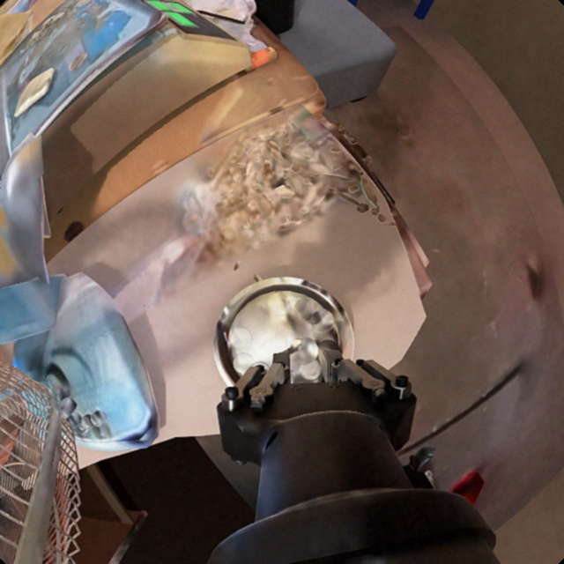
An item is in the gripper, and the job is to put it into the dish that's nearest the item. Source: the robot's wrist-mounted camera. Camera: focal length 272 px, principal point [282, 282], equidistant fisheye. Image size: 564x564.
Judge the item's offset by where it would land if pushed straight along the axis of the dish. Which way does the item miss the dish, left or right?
right

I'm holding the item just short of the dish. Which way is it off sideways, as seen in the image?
Right.

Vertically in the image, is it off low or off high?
High

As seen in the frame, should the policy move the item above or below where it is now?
Below

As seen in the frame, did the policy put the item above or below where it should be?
Above
